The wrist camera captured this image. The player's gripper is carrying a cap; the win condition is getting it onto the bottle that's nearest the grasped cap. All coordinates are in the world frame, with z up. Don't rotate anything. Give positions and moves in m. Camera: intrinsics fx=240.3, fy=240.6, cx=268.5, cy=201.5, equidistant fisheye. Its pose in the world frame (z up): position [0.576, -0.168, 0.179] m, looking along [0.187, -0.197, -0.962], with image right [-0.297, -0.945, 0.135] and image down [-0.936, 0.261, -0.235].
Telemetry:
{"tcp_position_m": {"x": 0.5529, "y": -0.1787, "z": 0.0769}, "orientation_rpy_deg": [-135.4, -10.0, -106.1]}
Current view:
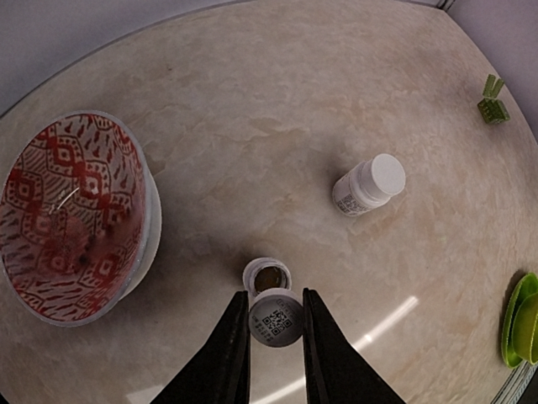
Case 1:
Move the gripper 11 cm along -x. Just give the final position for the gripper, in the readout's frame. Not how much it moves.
{"x": 0.4429, "y": -0.1787, "z": 0.0769}
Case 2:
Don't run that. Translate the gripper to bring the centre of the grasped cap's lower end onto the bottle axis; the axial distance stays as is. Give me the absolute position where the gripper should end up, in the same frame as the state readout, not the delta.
{"x": 0.5650, "y": -0.1828, "z": 0.0769}
